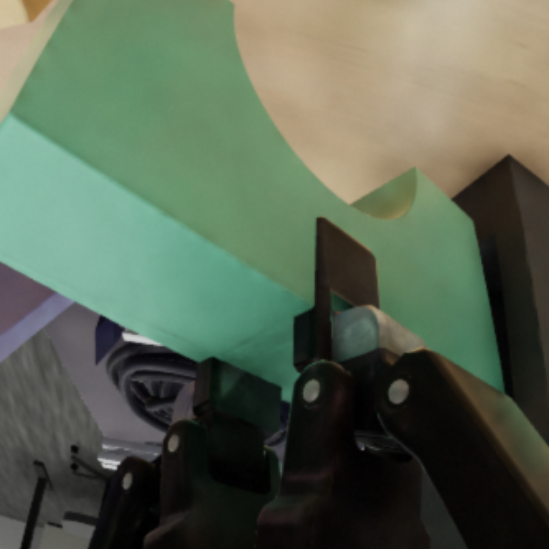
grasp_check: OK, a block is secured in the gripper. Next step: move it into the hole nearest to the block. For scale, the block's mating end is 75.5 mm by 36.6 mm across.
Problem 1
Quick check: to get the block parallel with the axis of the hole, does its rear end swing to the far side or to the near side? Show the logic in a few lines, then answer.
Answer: If it were straight, the block would be seen about 53° from end-on
It's seen about 40° from end-on
Its rear end leans 53 - 40 = 13° to the near side, so its leading end points to the far side
So: far side
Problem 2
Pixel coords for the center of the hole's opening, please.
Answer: (464, 341)
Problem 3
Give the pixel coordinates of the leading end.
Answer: (444, 330)
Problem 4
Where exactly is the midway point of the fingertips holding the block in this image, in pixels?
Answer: (288, 264)
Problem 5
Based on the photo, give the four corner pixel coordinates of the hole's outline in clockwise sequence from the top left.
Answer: (425, 280), (495, 232), (516, 424), (427, 460)
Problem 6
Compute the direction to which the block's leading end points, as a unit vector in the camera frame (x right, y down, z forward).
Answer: [0.66, 0.47, 0.59]
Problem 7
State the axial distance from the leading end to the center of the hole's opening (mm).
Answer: 10.0
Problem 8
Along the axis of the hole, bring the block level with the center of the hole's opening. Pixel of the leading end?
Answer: (465, 341)
